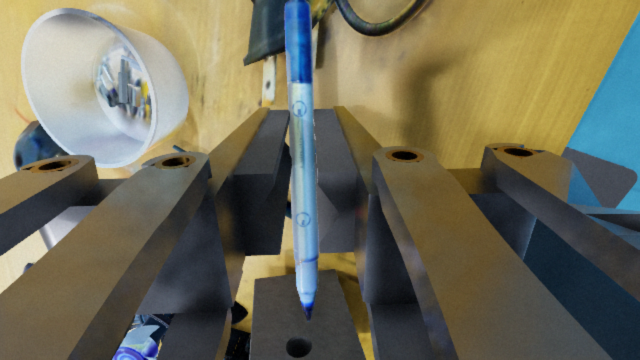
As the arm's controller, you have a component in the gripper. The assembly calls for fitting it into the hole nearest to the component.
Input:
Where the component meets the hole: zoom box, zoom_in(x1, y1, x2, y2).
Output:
zoom_in(190, 200, 350, 360)
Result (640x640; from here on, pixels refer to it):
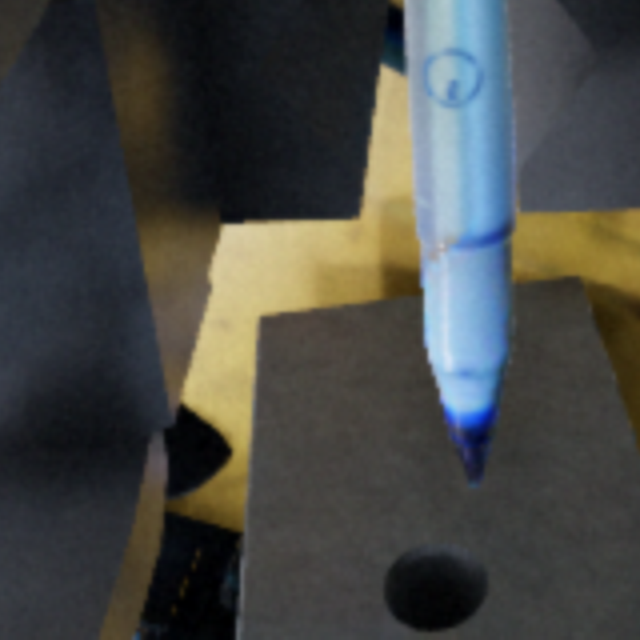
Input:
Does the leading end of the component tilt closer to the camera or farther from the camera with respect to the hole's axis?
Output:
closer
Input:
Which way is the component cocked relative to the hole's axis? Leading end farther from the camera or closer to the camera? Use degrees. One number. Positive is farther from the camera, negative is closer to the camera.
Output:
-11.0
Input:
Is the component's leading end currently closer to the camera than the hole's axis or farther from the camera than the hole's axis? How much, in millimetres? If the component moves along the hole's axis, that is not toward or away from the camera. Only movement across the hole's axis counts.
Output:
0.7 mm farther
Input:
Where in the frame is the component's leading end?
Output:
[475, 487]
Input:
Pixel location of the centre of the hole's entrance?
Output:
[435, 584]
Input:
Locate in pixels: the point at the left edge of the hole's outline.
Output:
[383, 590]
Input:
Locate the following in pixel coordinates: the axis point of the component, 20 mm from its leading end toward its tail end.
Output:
[469, 306]
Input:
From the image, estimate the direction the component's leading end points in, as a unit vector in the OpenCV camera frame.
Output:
[0.03, 0.99, 0.15]
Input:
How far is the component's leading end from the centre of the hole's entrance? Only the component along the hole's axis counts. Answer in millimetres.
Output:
12.0 mm
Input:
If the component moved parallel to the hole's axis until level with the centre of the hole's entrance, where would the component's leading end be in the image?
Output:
[479, 574]
